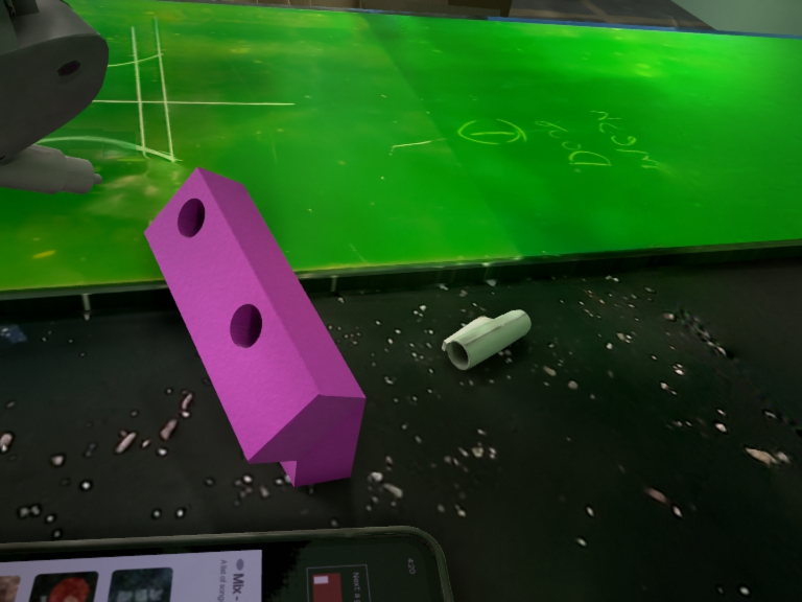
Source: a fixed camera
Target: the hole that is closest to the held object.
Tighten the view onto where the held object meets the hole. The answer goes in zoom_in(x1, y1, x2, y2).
zoom_in(0, 60, 280, 340)
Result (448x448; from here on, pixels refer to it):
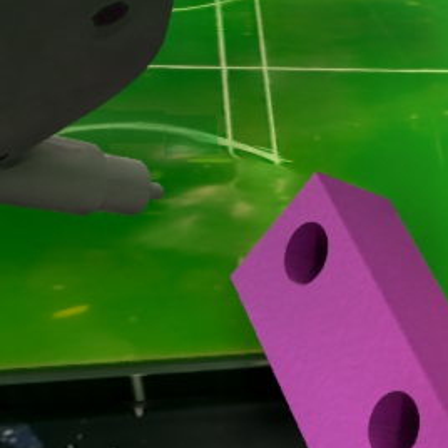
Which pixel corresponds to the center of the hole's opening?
(305, 253)
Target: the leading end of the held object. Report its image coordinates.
(162, 192)
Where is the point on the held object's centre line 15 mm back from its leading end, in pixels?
(86, 179)
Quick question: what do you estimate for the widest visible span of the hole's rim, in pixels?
65
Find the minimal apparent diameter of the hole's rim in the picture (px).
42
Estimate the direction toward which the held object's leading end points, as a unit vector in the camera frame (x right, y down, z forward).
[0.47, -0.01, 0.88]
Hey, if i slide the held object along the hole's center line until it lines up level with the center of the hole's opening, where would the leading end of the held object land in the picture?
(304, 238)
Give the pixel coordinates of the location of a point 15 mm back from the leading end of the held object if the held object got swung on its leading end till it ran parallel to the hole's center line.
(82, 166)
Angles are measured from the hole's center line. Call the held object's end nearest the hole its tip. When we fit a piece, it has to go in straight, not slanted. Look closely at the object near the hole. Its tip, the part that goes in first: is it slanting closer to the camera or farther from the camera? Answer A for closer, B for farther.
B
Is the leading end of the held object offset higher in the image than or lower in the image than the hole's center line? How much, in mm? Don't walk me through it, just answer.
2.7 mm higher
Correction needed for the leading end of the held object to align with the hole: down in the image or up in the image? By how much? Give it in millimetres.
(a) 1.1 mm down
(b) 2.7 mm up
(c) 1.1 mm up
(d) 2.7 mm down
d
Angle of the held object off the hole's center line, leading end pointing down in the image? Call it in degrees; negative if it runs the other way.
-7.3
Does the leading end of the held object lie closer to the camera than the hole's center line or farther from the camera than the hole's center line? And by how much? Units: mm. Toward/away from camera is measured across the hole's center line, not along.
1.9 mm farther
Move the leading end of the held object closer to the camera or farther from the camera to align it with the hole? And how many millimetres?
1.9 mm closer
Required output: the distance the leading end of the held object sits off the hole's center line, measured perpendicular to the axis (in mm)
3.3
